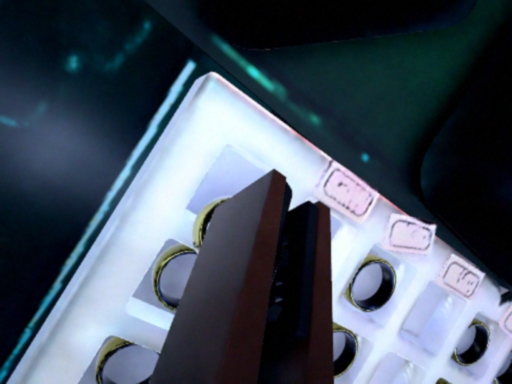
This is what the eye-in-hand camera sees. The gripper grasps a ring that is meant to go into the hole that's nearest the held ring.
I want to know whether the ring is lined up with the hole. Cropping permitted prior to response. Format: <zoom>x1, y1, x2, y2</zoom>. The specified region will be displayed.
<zoom>90, 40, 390, 340</zoom>
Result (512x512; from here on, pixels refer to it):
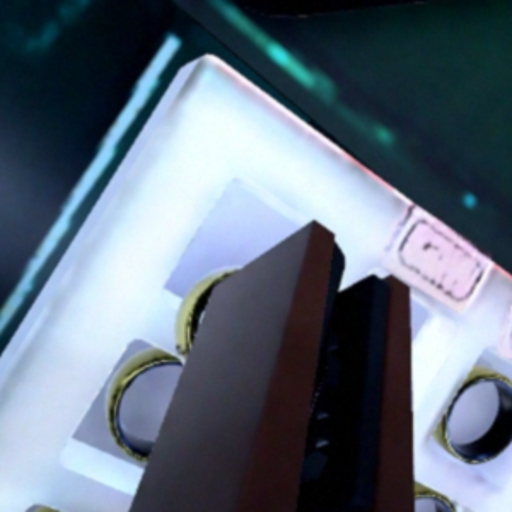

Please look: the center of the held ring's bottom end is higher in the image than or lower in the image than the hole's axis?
Lower

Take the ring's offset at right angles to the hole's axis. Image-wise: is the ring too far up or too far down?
Too far down

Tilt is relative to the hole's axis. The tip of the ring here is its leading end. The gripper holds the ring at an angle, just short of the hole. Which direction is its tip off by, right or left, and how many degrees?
Left, 8 degrees

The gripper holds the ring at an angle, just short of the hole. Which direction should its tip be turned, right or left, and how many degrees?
Right, 8 degrees
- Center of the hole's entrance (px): (255,270)
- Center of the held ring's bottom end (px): (233,327)
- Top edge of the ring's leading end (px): (229,265)
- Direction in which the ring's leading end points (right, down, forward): [-0.46, -0.06, 0.89]
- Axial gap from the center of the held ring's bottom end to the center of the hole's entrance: 3.9 mm
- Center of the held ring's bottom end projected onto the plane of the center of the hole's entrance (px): (227,321)
